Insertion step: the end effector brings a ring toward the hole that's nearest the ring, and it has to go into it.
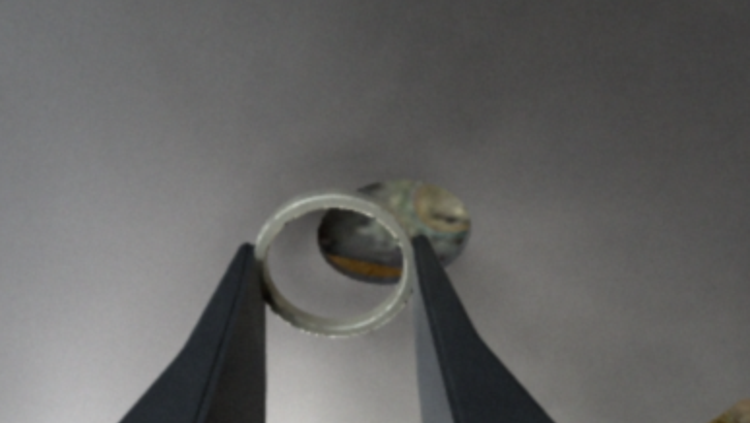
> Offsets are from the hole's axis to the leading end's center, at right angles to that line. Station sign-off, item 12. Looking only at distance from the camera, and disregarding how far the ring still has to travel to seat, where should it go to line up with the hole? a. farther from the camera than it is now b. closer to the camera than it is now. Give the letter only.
a
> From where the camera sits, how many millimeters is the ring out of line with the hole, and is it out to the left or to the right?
11.7 mm, to the left
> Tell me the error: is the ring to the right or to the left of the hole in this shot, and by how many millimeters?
To the left, 11.7 millimeters
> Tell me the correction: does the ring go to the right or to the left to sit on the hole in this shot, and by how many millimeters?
To the right, 11.7 millimeters
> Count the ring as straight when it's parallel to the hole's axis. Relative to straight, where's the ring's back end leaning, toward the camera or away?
It's leaning toward the camera.
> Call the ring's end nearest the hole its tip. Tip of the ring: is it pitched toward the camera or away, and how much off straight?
Away, 20°
